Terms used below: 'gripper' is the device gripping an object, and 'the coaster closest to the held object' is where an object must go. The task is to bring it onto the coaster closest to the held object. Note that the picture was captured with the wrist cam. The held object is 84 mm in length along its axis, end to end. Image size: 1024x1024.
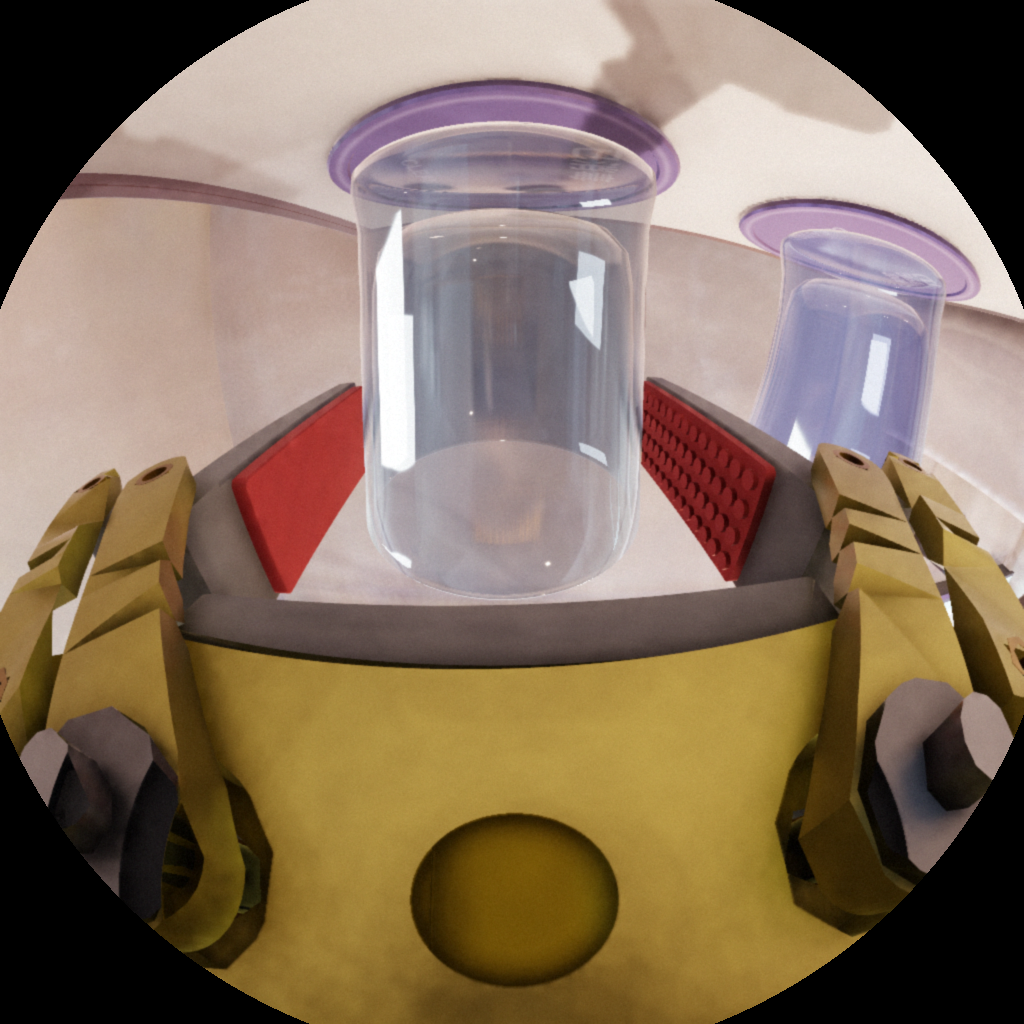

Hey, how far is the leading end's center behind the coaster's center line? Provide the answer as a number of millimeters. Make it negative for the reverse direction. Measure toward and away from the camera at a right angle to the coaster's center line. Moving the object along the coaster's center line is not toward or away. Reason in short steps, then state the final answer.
Leading end at (504, 168), coaster at (503, 170)
Gap along the axis ≈ 7.4 mm
Pushed straight on, it lands at (504, 140)
Its miss has a component of 29.8 px toward the viewer
Scale that way ≈ 1.47 px/mm
Offset = 29.8 / 1.47 = 20.3 mm
Answer: -20.3
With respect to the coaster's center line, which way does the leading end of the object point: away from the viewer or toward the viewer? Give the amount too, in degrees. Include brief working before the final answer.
If it were straight, the object would be seen about 68° from end-on
It's seen about 74° from end-on
Its rear end leans 74 - 68 = 6° away from the viewer, so its leading end points toward the viewer
Answer: Toward, 6 deg
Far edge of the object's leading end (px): (503, 195)
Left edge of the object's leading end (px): (361, 181)
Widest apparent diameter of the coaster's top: 355 px
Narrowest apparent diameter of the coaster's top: 125 px
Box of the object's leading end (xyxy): [353, 117, 655, 195]
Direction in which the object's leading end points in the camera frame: [0.01, -0.81, -0.59]
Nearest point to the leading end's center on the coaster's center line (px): (503, 194)
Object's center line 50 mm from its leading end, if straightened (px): (502, 384)
